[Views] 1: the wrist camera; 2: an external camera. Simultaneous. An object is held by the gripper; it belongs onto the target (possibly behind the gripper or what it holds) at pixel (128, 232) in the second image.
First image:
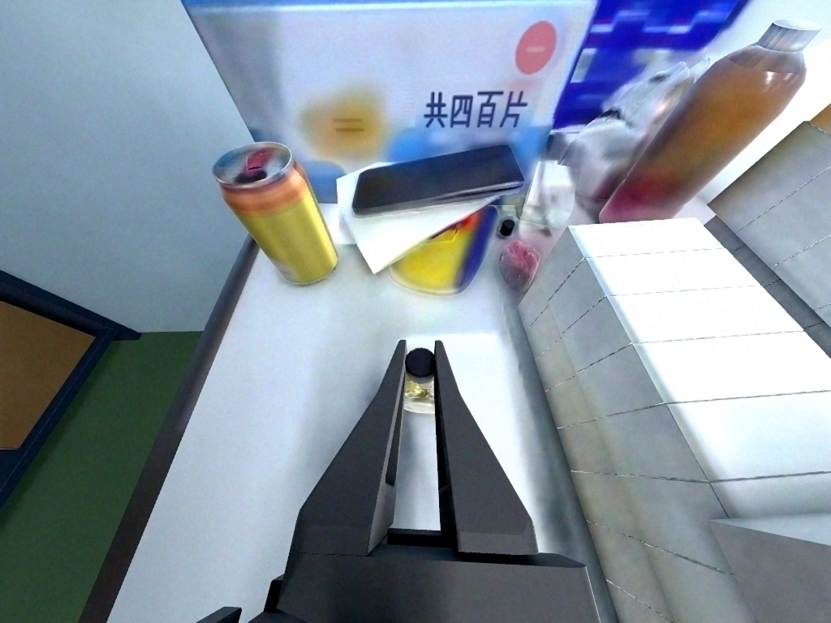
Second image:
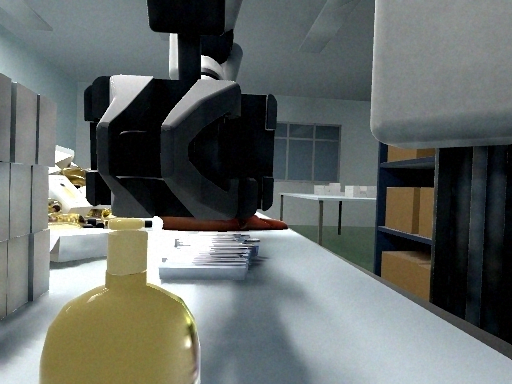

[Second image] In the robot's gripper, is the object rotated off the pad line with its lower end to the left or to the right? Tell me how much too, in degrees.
0 deg

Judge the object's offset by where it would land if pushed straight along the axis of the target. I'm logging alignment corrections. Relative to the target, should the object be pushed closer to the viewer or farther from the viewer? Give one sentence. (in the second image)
It should be pushed closer to the viewer.

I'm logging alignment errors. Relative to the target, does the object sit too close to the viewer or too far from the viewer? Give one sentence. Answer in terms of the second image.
It sits too far from the viewer.

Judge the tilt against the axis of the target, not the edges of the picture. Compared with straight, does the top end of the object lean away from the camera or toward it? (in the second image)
away

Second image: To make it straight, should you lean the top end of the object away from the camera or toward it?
toward
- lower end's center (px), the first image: (420, 369)
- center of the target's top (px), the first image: (425, 373)
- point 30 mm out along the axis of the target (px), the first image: (426, 354)
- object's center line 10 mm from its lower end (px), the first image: (420, 364)
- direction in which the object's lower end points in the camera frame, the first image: [0.02, 0.47, 0.88]
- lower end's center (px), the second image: (142, 179)
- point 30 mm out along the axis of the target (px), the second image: (131, 134)
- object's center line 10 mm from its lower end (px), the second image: (143, 147)
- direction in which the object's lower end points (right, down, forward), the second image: [-0.03, 1.00, -0.03]
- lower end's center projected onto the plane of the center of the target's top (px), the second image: (140, 231)
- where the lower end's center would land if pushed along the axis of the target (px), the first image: (420, 378)
